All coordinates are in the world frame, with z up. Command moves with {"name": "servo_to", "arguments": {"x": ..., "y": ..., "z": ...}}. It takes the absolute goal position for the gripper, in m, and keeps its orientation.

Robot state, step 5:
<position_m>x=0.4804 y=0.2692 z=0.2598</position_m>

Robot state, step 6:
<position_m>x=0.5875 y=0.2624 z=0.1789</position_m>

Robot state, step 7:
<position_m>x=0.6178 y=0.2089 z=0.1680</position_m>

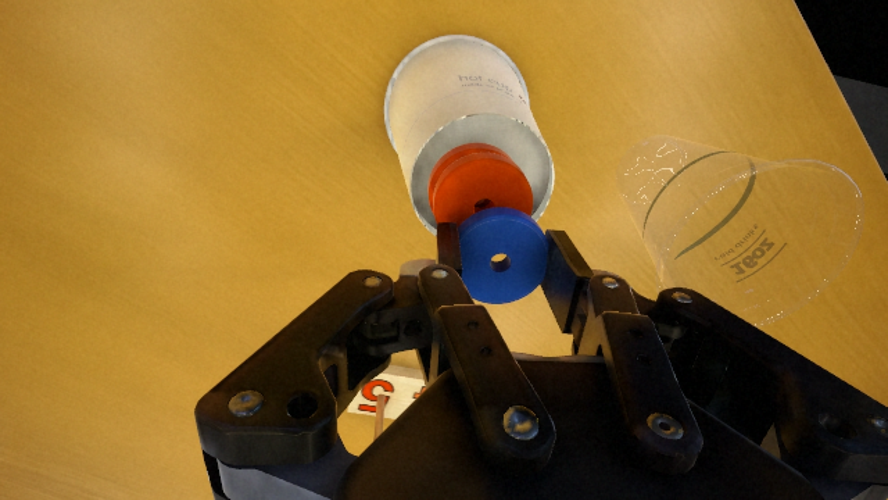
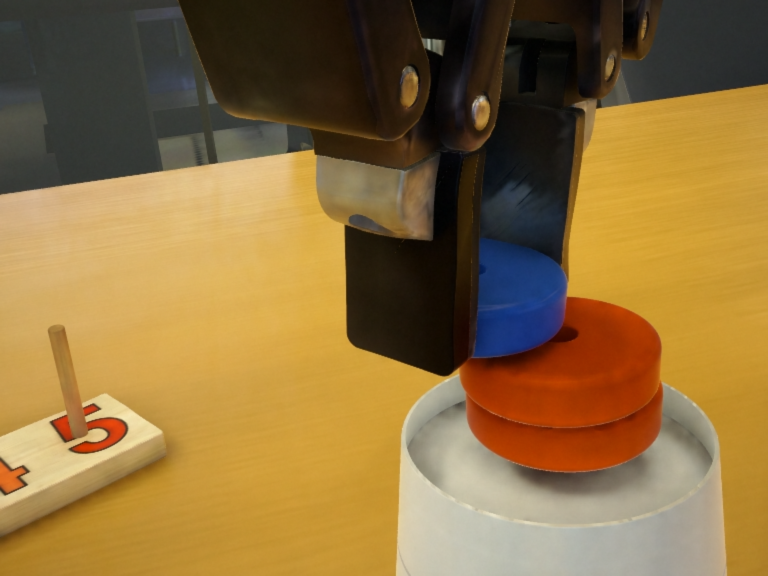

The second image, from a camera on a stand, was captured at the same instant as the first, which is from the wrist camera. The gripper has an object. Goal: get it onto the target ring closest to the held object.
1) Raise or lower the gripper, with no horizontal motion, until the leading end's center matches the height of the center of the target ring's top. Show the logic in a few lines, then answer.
Now at x=0.6178 y=0.2089 z=0.1680
Move by x=0.0000 y=0.0000 z=-0.0031
x: 0.6178 + 0.0000 = 0.6178
y: 0.2089 + 0.0000 = 0.2089
z: 0.1680 - 0.0031 = 0.1649
Answer: {"name": "servo_to", "arguments": {"x": 0.6178, "y": 0.2089, "z": 0.1649}}
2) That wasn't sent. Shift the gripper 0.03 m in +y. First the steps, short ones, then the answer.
Now at x=0.6178 y=0.2089 z=0.1680
Move by x=0.0000 y=0.0300 z=0.0000
x: 0.6178 + 0.0000 = 0.6178
y: 0.2089 + 0.0300 = 0.2389
z: 0.1680 + 0.0000 = 0.1680
Answer: {"name": "servo_to", "arguments": {"x": 0.6178, "y": 0.2389, "z": 0.1680}}
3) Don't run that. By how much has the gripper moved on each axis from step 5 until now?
x=0.1374 y=-0.0603 z=-0.0918
